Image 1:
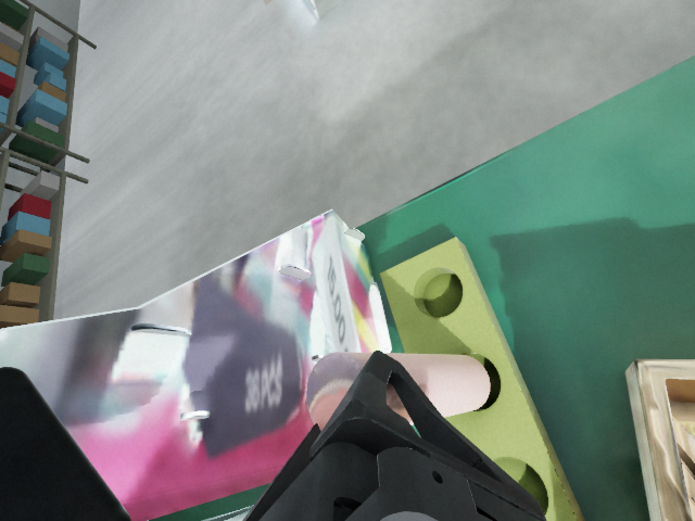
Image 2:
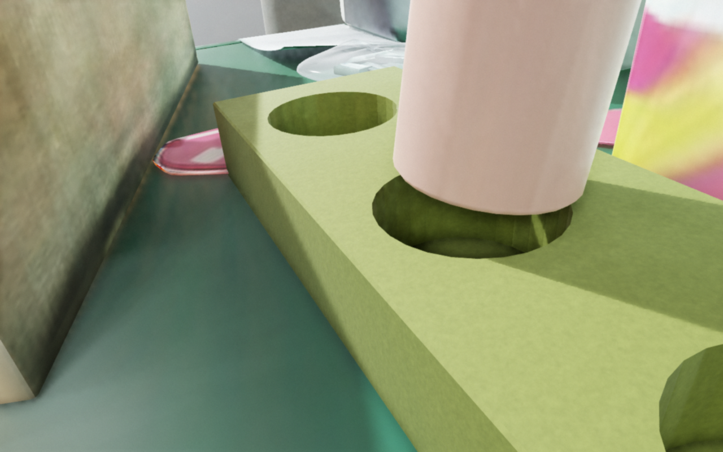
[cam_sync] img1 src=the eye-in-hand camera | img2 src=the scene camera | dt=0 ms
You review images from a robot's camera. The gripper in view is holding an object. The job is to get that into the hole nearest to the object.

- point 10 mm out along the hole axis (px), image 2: [471, 155]
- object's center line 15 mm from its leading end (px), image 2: [500, 97]
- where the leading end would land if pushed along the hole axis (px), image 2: [483, 199]
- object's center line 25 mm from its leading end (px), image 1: [447, 384]

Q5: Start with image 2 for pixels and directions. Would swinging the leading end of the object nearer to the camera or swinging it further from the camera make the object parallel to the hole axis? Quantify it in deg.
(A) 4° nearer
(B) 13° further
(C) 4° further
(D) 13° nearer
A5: C

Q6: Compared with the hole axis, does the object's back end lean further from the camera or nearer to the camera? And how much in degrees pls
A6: 4° further
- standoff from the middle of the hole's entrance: 5.3 mm

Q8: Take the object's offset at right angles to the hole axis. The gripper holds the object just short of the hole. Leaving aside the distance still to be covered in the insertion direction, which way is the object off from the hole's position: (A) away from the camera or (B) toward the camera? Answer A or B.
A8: A

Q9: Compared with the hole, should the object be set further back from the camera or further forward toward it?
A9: Further forward
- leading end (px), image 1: [464, 382]

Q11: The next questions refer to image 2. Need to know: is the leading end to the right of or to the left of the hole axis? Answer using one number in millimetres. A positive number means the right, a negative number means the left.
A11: 2.7

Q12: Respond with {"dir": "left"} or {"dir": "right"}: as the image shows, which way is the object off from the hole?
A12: {"dir": "right"}
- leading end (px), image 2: [484, 174]
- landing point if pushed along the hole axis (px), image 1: [466, 382]
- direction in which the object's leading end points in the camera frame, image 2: [-0.08, 0.88, 0.47]
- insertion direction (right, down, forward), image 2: [0.06, 0.85, 0.52]

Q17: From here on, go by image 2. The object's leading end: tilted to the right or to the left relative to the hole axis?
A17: left

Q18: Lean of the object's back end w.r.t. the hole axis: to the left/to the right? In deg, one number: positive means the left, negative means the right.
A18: -7
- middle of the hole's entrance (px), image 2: [468, 202]
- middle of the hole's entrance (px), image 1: [471, 381]
